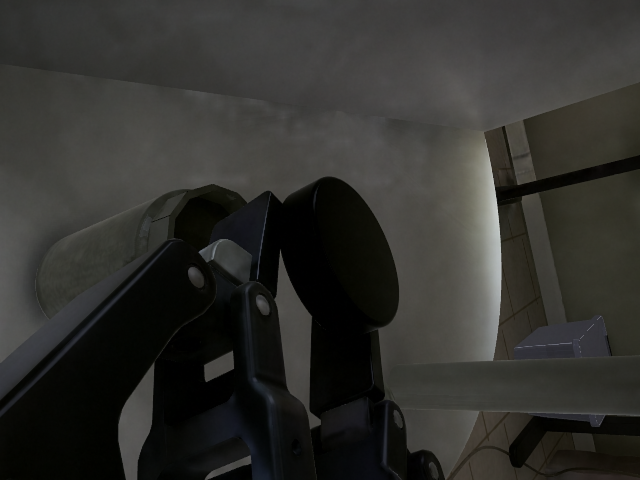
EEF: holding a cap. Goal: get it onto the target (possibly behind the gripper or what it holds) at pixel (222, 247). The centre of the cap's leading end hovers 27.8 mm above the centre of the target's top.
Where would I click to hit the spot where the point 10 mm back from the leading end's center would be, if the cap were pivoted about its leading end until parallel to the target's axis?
[353, 257]
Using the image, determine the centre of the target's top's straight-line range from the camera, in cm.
16.3 cm
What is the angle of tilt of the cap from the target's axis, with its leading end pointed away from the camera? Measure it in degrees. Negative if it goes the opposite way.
-12
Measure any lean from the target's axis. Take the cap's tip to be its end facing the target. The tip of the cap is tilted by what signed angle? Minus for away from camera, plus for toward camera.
+12°
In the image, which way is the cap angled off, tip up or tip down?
Tip down
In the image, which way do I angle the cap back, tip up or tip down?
Tip up
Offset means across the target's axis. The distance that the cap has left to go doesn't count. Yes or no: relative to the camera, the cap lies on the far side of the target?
Yes
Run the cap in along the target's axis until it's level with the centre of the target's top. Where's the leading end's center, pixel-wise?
[261, 276]
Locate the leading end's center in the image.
[326, 263]
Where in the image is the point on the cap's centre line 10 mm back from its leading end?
[355, 250]
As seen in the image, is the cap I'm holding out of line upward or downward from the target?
downward
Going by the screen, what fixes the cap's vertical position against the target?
Bring it higher
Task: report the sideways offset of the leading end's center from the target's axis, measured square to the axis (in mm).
18 mm
